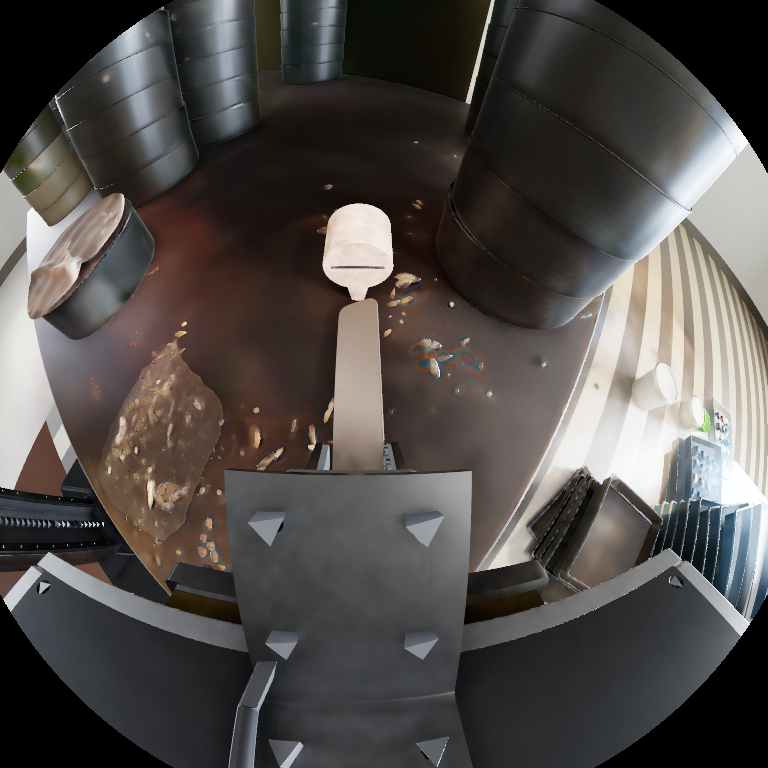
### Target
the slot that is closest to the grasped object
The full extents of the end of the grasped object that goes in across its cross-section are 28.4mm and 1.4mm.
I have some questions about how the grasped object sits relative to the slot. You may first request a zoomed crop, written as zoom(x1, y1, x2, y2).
zoom(270, 170, 550, 450)
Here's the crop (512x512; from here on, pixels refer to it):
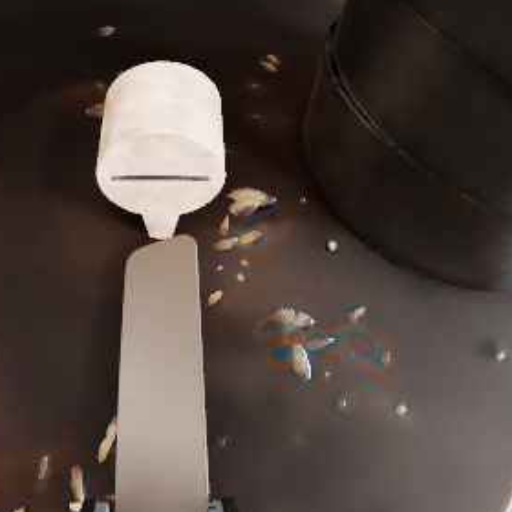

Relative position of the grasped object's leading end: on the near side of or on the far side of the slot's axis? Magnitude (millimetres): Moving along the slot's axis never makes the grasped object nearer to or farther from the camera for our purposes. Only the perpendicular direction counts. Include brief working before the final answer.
Leading end at [160, 241], slot at [160, 178]
Gap along the axis ≈ 15.7 mm
Pushed straight in, it lands at [161, 208]
Its miss has a component of 30.8 px to the far side
Scale that way ≈ 1.72 px/mm
Offset = 30.8 / 1.72 = 17.9 mm
Answer: far side, 17.9 mm

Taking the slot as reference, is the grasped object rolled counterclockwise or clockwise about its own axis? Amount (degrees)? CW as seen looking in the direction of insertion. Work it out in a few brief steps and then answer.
Across its leading end, its midline runs from [134, 250] to [188, 232]
Matched to the slot, that would run from [130, 241] to [190, 241]
So it's rolled about 26° counterclockwise
Answer: counterclockwise, 26 degrees

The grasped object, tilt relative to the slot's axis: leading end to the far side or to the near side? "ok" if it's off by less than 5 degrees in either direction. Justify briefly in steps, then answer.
Leading end at [160, 241]
50 mm back along its center line: [159, 358]
If it were straight, that would be at [159, 367]
The difference has a component of 7.1 px to the near side
At about 1.2 px/mm, that's 7.1 / 1.2 = 5.9 mm
Its rear end leans asin(5.9 / 50) = 7° that way, so its leading end points to the far side
Answer: far side
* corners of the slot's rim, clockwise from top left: [119, 176], [201, 176], [201, 180], [119, 180]
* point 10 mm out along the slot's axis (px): [160, 199]
